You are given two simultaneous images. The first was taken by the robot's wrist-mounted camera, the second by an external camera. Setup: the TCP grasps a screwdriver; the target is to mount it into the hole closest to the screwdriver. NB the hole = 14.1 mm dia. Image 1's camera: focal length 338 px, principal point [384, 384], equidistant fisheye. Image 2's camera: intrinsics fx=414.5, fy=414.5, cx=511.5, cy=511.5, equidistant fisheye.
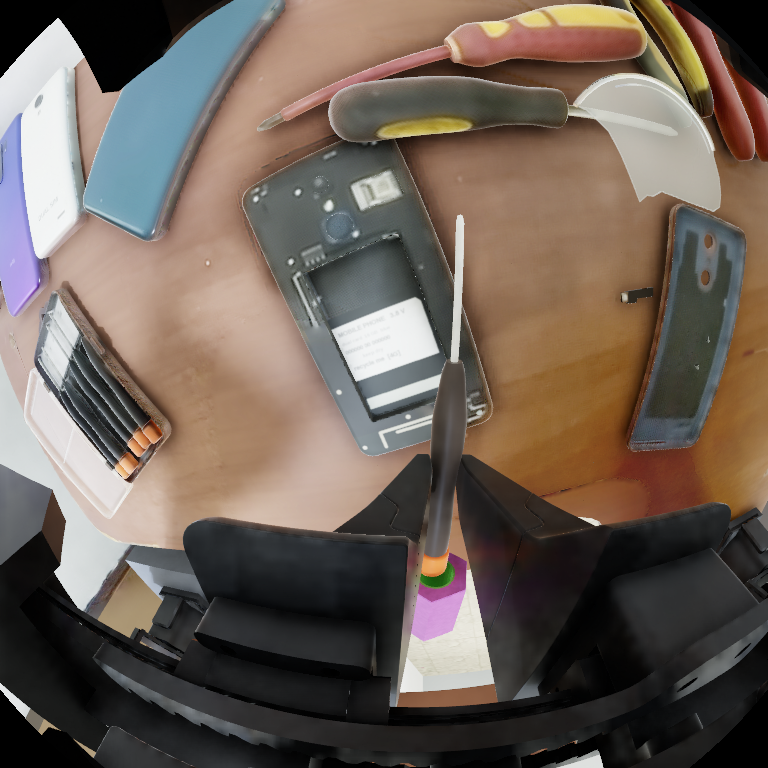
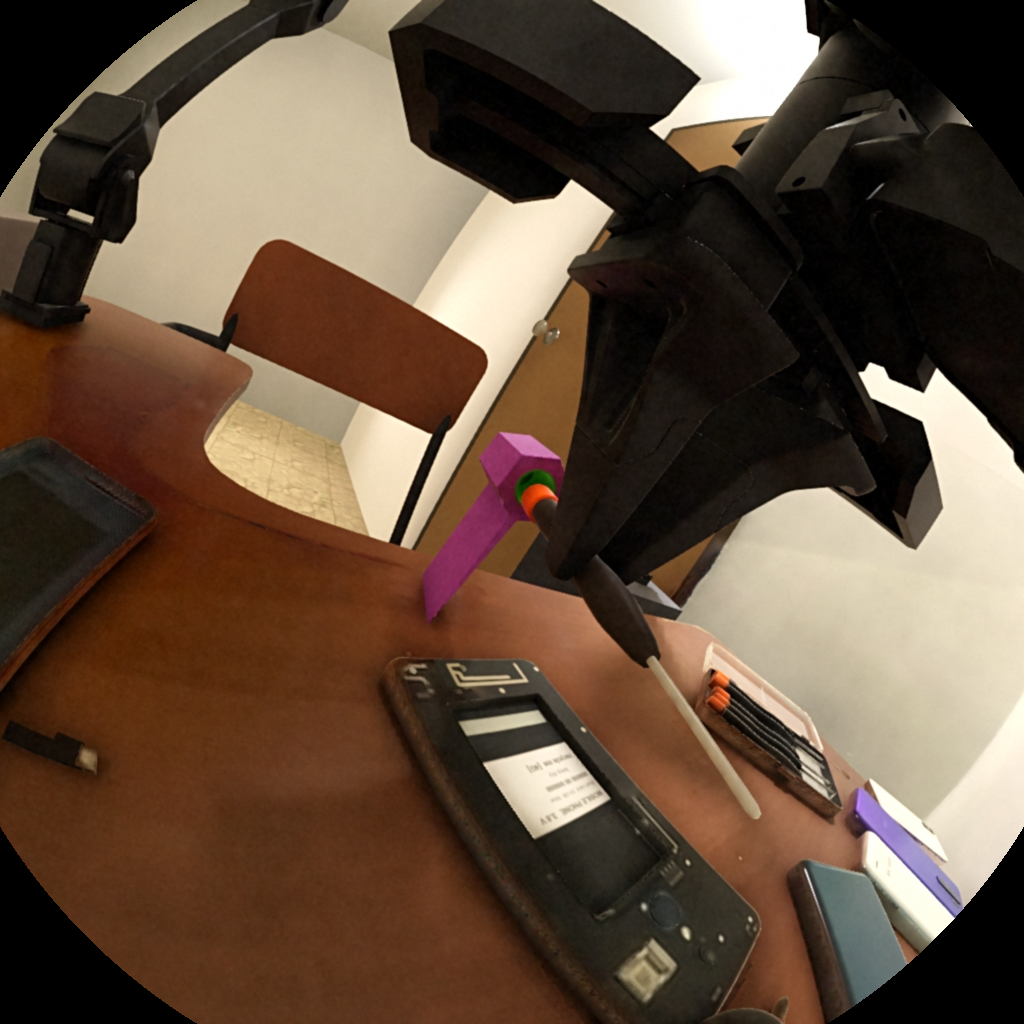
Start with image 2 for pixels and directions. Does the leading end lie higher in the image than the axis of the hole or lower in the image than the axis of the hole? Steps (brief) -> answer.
Leading end at [535, 498], hole at [535, 490]
Gap along the axis ≈ 0.4 mm
Pushed straight in, it lands at [535, 497]
Its miss has a component of 7.6 px down in the image
Scale that way ≈ 2.61 px/mm
Offset = 7.6 / 2.61 = 2.9 mm
So: Lower
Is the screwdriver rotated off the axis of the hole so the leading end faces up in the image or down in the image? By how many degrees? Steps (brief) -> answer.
Leading end at [535, 498]
50 mm back along its center line: [587, 569]
If it were straight, that would be at [591, 566]
The difference has a component of 3.1 px down in the image
At about 3.37 px/mm, that's 3.1 / 3.37 = 0.9 mm
Its back end leans asin(0.9 / 50) = 1° that way, so its leading end points up in the image
So: 1 degree up
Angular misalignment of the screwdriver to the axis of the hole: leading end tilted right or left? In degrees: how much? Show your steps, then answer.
Leading end at [535, 498]
50 mm back along its center line: [587, 569]
If it were straight, that would be at [591, 566]
The difference has a component of 3.6 px left
At about 3.6 px/mm, that's 3.6 / 3.6 = 1.0 mm
Its back end leans asin(1.0 / 50) = 1° that way, so its leading end points right
So: 1 degree right
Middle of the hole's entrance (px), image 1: [435, 572]
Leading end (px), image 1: [431, 566]
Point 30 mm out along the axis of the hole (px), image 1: [443, 522]
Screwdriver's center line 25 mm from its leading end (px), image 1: [437, 525]
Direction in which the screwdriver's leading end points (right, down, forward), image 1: [0.00, 0.93, 0.38]
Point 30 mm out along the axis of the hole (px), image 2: [565, 523]
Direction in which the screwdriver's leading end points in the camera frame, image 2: [-0.22, -0.40, 0.89]
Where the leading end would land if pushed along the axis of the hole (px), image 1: [431, 567]
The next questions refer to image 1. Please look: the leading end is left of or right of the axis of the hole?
Left
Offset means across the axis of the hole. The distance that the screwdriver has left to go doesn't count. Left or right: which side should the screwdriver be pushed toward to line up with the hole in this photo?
right
